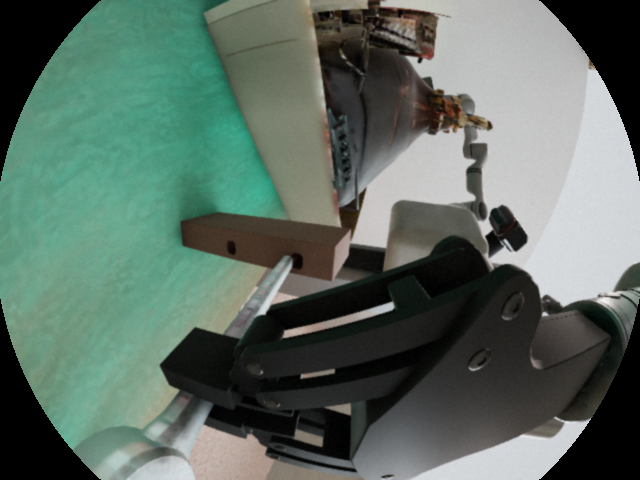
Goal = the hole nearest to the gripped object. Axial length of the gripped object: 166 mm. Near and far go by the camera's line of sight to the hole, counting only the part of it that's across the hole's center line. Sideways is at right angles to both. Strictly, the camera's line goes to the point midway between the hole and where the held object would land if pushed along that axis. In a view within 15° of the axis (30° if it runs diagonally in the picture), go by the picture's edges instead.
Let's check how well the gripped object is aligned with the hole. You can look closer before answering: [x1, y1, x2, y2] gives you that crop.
[250, 230, 350, 330]
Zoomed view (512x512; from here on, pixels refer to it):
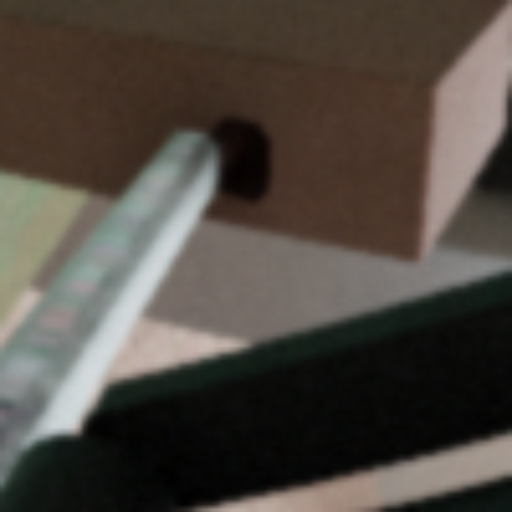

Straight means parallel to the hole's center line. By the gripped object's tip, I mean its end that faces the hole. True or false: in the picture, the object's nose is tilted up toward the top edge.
True

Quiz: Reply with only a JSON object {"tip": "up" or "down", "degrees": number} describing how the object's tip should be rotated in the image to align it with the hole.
{"tip": "down", "degrees": 7}

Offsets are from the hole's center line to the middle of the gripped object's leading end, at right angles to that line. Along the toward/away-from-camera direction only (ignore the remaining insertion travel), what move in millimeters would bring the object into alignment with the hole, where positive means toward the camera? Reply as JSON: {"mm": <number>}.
{"mm": 3.5}

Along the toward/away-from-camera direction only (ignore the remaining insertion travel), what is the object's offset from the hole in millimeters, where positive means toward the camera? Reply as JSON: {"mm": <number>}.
{"mm": -3.5}

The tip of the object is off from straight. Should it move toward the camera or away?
toward

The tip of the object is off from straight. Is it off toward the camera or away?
away

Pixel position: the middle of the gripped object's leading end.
(193, 162)

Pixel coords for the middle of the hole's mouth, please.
(239, 160)

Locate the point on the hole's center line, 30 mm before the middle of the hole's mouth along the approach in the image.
(133, 247)

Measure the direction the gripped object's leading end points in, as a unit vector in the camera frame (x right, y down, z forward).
[0.09, -0.24, 0.97]

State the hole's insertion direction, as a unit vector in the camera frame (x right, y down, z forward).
[0.31, -0.25, 0.92]

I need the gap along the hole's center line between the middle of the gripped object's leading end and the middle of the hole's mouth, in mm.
3.8 mm

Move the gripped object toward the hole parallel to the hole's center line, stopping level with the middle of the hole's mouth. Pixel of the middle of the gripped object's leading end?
(205, 153)

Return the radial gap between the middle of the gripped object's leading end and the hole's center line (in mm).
5.0 mm
